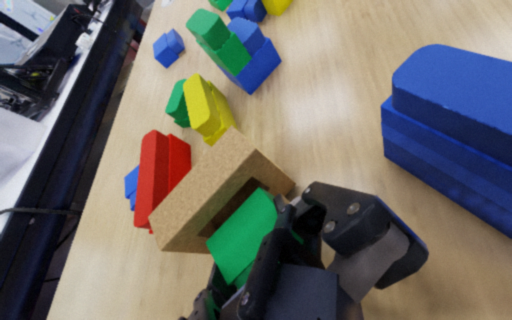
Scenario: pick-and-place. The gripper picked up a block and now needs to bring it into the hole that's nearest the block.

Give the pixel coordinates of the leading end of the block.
[241, 218]
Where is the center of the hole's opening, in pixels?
[235, 210]
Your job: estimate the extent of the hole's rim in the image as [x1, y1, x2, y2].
[195, 176, 270, 239]
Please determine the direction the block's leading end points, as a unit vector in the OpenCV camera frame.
[-0.55, -0.58, 0.60]
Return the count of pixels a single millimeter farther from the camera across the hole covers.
0.6
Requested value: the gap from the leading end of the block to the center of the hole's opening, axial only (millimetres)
5.2
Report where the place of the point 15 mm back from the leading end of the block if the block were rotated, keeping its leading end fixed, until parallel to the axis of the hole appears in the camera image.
[251, 231]
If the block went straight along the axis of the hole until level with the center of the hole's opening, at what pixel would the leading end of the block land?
[238, 213]
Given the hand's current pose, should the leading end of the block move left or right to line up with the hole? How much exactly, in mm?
0.9 mm left
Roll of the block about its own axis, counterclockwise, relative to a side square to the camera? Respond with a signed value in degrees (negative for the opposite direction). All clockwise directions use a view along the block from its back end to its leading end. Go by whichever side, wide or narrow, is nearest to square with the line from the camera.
19
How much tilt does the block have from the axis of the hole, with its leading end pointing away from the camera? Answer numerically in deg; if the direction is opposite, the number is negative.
-1
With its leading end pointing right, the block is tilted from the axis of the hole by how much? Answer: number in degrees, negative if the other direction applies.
0
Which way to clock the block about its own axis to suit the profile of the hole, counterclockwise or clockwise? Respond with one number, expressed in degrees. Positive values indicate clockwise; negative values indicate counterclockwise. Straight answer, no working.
-1
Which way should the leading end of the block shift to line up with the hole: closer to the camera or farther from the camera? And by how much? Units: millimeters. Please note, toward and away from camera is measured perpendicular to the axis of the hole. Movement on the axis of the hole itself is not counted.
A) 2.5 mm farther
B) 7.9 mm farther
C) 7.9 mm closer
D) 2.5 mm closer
C
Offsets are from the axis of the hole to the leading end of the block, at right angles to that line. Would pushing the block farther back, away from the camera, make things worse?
Yes
